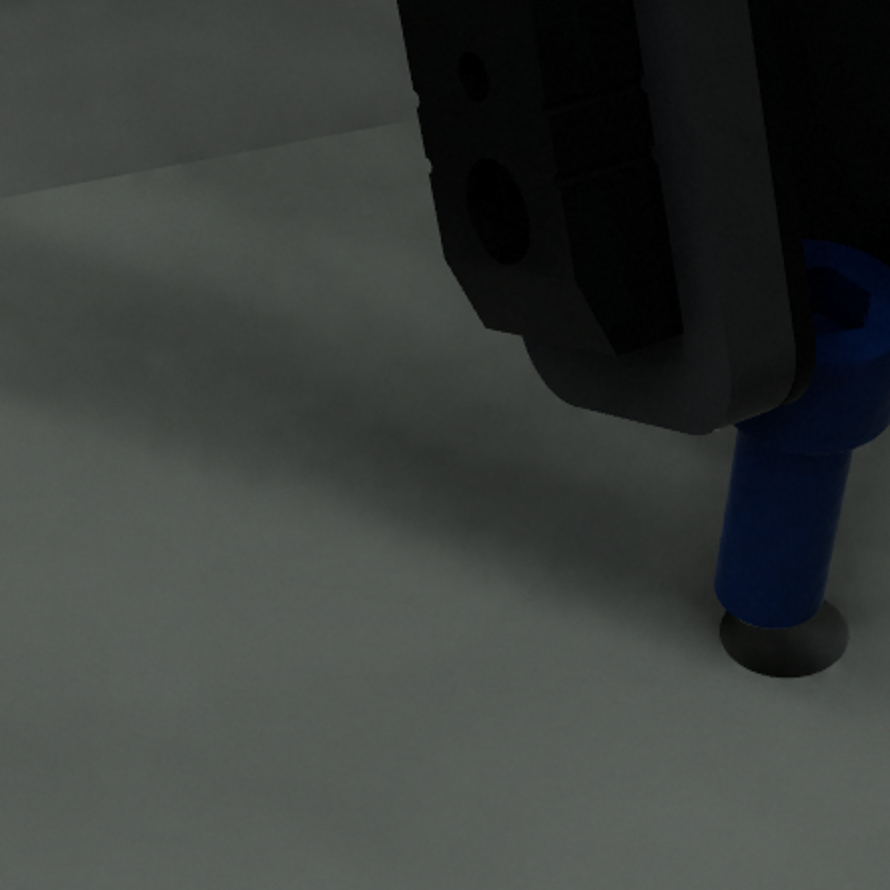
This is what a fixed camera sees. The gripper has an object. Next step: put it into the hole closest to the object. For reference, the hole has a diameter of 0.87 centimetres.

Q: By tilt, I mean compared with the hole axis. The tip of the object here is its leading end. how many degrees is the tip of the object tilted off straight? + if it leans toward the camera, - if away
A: -4°

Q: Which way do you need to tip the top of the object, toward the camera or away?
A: away

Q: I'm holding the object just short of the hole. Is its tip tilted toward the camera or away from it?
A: Away from the camera.

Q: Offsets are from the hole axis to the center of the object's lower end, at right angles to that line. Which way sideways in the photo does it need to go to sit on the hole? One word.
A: right

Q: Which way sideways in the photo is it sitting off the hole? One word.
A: left

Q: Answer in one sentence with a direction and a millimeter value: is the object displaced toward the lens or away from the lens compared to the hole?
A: It is displaced 0.9 mm away from the lens.

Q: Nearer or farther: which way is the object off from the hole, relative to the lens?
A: Farther

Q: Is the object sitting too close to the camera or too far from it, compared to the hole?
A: Too far

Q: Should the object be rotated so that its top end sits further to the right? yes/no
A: no

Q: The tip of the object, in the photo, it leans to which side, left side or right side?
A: left
